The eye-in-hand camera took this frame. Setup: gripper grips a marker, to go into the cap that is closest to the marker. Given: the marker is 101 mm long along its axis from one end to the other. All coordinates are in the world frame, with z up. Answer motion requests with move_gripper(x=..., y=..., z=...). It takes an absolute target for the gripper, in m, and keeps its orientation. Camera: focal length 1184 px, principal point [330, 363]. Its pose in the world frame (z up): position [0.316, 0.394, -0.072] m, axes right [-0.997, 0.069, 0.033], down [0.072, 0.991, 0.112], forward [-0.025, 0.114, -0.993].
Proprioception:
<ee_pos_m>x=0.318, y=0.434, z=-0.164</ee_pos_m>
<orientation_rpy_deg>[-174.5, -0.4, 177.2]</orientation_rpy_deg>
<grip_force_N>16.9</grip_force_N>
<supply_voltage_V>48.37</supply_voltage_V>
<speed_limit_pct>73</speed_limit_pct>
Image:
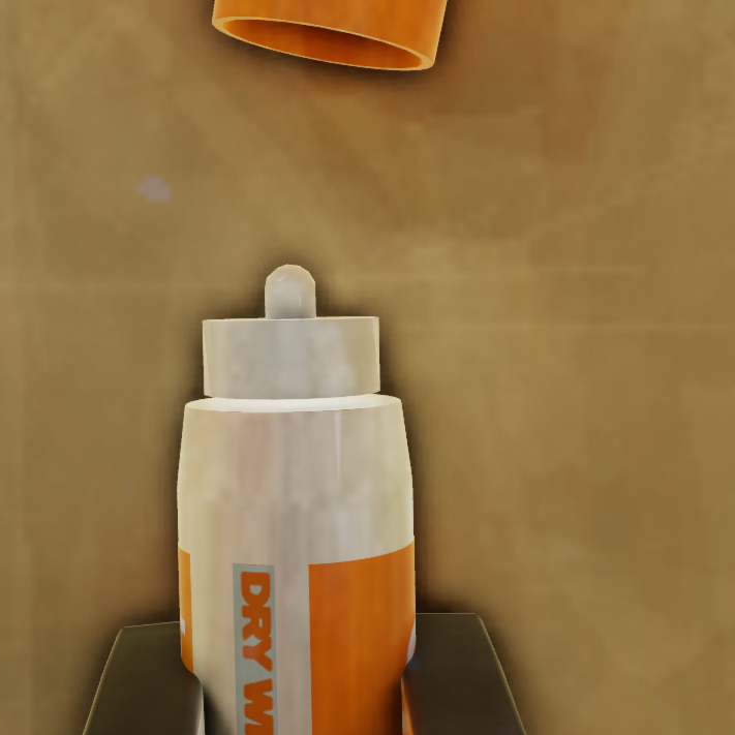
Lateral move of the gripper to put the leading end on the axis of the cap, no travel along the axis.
move_gripper(x=0.318, y=0.434, z=-0.161)
